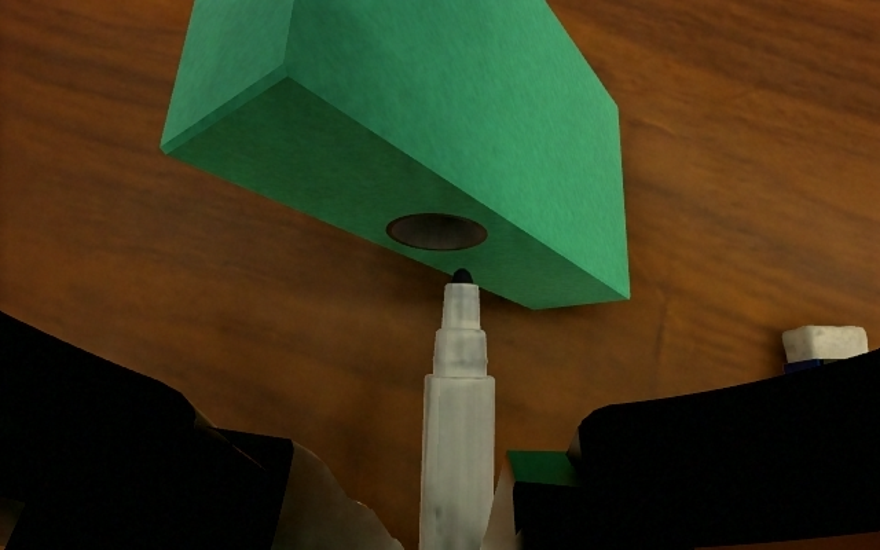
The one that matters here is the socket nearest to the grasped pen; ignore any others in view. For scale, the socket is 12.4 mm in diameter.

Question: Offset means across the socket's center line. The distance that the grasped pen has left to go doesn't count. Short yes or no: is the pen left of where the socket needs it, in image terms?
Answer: No

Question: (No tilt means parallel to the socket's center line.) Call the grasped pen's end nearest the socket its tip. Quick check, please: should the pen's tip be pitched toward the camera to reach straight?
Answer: No

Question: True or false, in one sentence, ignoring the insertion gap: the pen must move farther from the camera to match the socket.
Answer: False, it must not move farther from the camera.

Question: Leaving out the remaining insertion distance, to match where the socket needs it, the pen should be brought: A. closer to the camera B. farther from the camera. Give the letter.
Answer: A
